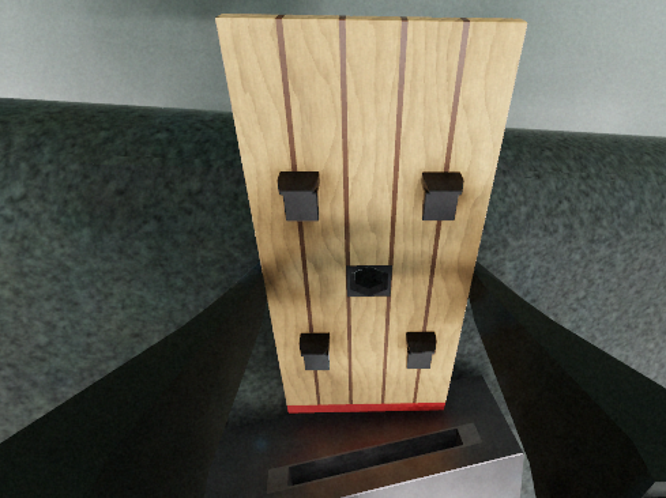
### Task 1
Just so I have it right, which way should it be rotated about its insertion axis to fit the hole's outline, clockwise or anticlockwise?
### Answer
Anticlockwise
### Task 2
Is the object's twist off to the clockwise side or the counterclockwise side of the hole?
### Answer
clockwise
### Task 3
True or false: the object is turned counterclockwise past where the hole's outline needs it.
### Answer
False
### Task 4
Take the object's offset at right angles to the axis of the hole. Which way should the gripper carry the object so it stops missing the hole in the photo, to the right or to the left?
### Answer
It should carry it to the right.
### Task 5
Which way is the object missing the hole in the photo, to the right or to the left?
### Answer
It's missing it to the left.
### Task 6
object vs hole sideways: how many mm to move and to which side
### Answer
2.4 mm, right
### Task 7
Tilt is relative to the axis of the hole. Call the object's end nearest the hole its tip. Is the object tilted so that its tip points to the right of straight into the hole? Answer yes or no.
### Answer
no
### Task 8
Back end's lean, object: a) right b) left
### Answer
a
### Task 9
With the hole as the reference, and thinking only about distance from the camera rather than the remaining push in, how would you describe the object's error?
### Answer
Further from the camera than the target
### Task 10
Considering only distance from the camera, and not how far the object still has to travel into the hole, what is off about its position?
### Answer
It is too far from the camera
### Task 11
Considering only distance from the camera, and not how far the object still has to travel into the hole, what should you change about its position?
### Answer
Move it closer to the camera
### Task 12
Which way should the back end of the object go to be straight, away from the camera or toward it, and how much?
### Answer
Away from the camera, 12 degrees.
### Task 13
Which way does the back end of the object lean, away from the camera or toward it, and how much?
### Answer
Toward the camera, 12 degrees.
